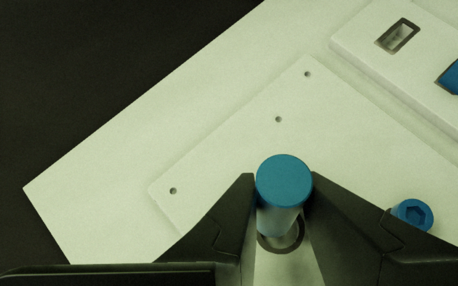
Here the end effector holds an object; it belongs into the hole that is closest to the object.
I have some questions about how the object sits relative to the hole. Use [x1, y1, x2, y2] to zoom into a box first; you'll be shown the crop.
[240, 170, 340, 270]
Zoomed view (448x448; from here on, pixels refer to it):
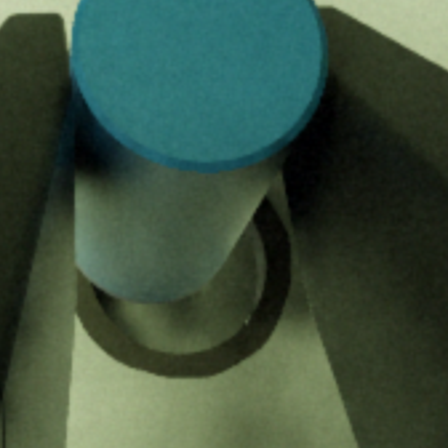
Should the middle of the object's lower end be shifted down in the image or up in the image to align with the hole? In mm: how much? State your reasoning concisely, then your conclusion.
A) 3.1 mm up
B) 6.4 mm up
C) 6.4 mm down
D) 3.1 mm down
Lower end at (146, 217), hole at (176, 260)
Gap along the axis ≈ 7.1 mm
Pushed straight in, it lands at (143, 228)
Its miss has a component of 32.3 px up in the image
Scale that way ≈ 10.52 px/mm
Offset = 32.3 / 10.52 = 3.1 mm
So: D
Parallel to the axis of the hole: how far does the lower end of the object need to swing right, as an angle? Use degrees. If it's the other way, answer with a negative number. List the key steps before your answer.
Lower end at (146, 217)
30 mm back along its center line: (173, 127)
If it were straight, that would be at (163, 151)
The difference has a component of 12.1 px right
At about 13.58 px/mm, that's 12.1 / 13.58 = 0.9 mm
Its top leans asin(0.9 / 30) = 2° that way, so its lower end points left
So: 2
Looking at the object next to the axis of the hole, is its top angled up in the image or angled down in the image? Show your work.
Lower end at (146, 217)
30 mm back along its center line: (173, 127)
If it were straight, that would be at (163, 151)
The difference has a component of 23.7 px up in the image
At about 13.41 px/mm, that's 23.7 / 13.41 = 1.8 mm
Its top leans asin(1.8 / 30) = 3° that way, so its lower end points down in the image
So: Up
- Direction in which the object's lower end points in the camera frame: [0.05, 0.43, 0.90]
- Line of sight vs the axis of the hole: 8 degrees
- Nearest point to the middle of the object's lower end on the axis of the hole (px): (181, 250)
